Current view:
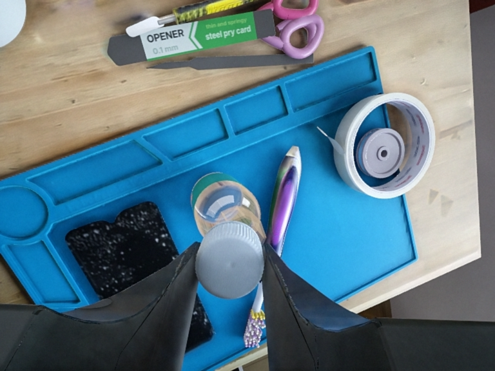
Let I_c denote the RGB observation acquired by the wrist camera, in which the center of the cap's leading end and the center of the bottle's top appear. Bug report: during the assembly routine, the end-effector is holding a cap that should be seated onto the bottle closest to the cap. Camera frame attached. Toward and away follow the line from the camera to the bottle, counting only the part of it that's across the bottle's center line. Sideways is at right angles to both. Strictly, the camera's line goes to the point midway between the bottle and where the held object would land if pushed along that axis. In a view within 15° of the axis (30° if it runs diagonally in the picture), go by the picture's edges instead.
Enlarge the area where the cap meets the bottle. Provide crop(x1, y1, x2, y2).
crop(150, 170, 280, 300)
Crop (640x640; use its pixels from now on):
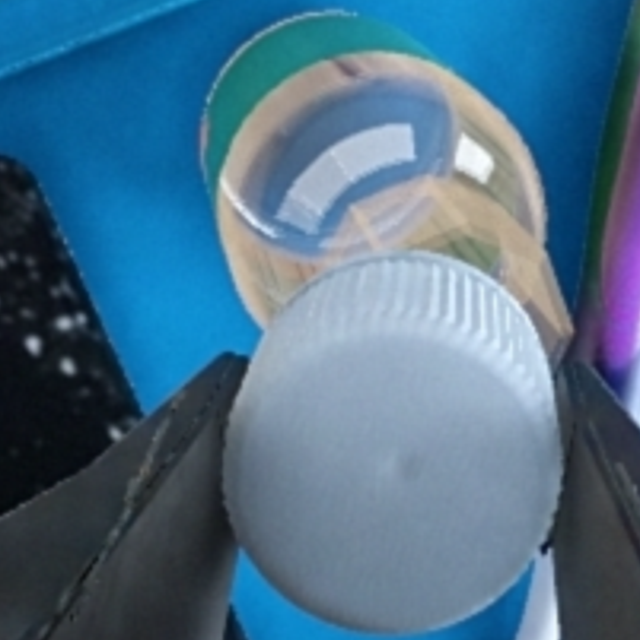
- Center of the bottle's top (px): (460, 336)
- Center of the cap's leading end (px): (401, 393)
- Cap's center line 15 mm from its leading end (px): (394, 446)
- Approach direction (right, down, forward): [-0.26, -0.20, 0.95]
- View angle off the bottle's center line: 26°
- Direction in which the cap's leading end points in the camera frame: [-0.02, -0.11, 0.99]
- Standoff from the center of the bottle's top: 5.8 mm
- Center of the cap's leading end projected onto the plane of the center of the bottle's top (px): (390, 372)
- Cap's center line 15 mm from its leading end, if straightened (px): (432, 457)
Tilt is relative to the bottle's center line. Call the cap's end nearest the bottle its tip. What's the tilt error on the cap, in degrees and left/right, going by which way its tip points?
10° right
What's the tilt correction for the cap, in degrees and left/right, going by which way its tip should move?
10° left
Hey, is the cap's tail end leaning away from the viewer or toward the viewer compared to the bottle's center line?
Toward
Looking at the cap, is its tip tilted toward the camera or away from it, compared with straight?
away
